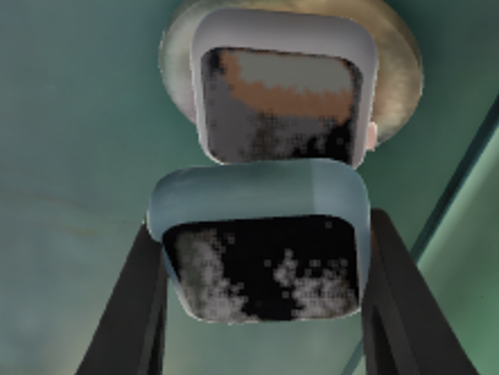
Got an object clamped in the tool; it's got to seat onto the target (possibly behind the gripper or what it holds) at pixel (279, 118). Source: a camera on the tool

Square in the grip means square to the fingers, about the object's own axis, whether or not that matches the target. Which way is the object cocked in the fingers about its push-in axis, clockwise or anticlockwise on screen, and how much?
anticlockwise, 10°
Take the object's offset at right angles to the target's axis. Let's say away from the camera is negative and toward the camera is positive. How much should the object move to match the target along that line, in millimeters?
+3.8 mm
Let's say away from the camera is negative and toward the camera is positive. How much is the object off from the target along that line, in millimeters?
-3.8 mm
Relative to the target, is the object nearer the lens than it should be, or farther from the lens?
Farther
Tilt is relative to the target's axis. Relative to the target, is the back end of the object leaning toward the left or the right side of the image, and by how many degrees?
Toward the right side, 8 degrees
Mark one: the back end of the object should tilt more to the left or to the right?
left
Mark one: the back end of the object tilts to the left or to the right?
right
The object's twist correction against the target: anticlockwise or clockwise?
The twist correction is clockwise.
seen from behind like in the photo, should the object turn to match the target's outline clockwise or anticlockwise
clockwise
